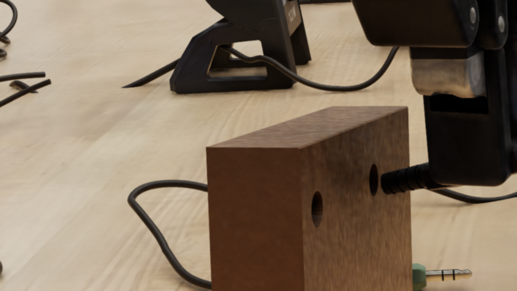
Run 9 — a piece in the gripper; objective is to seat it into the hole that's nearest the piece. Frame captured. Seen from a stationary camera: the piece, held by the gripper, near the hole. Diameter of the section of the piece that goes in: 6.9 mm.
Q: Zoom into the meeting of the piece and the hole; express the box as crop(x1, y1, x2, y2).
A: crop(360, 130, 470, 240)
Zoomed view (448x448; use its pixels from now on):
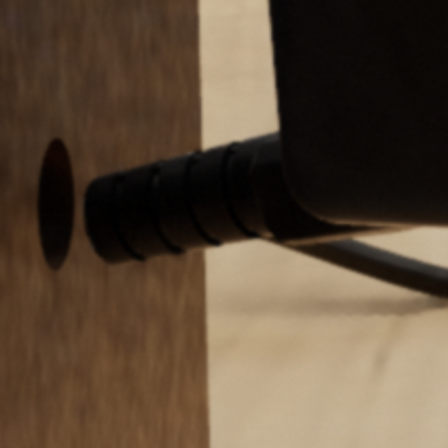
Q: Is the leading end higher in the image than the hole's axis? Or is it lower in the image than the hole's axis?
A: lower
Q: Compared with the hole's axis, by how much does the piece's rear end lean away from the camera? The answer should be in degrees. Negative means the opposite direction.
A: -14
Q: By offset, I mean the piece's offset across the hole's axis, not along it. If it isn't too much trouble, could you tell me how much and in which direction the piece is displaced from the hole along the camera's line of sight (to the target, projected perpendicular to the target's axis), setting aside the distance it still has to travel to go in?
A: 2.3 mm away from the camera
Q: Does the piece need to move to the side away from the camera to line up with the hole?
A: No
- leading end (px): (103, 222)
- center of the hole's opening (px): (56, 204)
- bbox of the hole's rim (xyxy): [37, 138, 74, 270]
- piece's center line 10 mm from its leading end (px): (227, 194)
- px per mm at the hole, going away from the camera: 4.0
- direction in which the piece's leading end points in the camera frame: [-0.81, 0.21, 0.55]
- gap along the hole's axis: 2.7 mm
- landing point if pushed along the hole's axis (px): (65, 221)
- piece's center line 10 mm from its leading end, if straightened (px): (243, 224)
